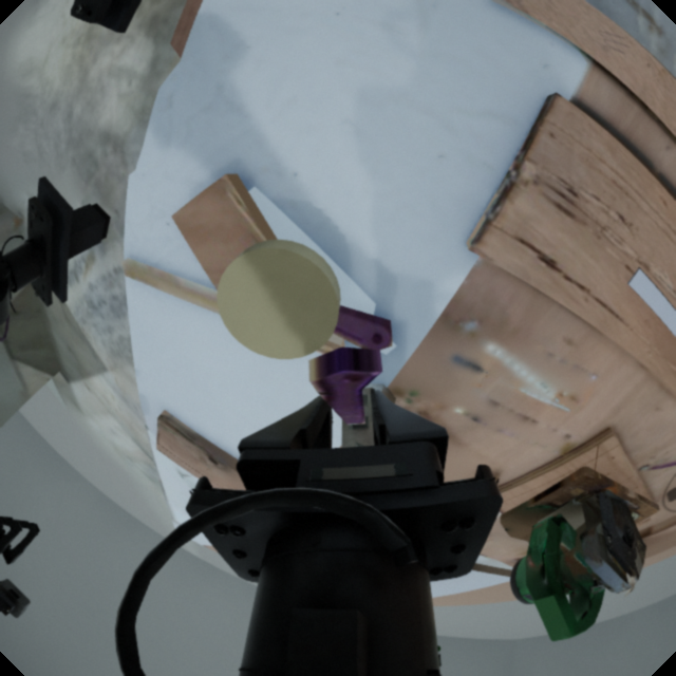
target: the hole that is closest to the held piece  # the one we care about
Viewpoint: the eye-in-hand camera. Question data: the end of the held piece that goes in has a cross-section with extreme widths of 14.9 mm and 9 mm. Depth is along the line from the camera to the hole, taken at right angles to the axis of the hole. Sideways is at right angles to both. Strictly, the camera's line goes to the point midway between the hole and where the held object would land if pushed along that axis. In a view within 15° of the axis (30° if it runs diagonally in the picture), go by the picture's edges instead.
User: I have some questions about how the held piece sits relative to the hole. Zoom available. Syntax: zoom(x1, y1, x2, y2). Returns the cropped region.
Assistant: zoom(300, 340, 410, 450)
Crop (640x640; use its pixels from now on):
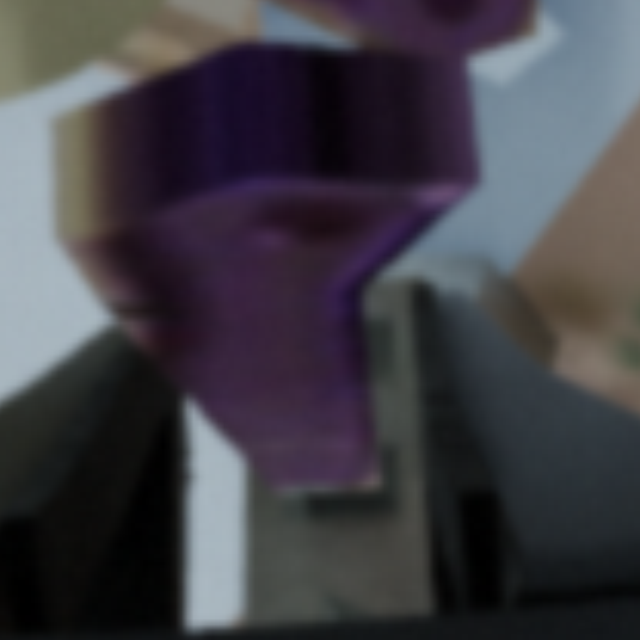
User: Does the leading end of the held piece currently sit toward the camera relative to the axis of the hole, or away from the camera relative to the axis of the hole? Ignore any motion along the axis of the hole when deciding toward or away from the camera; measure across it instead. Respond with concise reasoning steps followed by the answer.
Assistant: Leading end at (326, 458), hole at (340, 483)
Gap along the axis ≈ 6.0 mm
Pushed straight in, it lands at (333, 474)
Its miss has a component of 10.3 px away from the camera
Scale that way ≈ 6.71 px/mm
Offset = 10.3 / 6.71 = 1.5 mm
So: Away
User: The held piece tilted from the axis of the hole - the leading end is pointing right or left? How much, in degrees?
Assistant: 0°
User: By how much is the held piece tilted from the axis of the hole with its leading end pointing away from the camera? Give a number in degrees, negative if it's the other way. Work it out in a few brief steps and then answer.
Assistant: If it were straight, the held piece would be seen about 23° from end-on
It's seen about 11° from end-on
Its tail end leans 23 - 11 = 12° toward the camera, so its leading end points away from the camera
So: 12
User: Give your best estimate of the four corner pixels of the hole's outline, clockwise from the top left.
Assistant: (282, 453), (396, 444), (398, 512), (282, 521)
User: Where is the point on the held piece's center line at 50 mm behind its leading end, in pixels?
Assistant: (291, 381)
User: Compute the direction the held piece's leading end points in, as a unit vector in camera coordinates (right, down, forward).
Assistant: [0.13, 0.41, 0.90]
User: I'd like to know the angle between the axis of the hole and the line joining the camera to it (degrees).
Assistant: 23°
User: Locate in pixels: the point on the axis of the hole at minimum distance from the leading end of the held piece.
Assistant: (333, 467)
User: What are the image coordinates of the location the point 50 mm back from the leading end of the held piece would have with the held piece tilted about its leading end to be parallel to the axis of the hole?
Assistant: (252, 294)
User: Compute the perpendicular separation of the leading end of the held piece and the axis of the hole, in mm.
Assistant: 1.6 mm
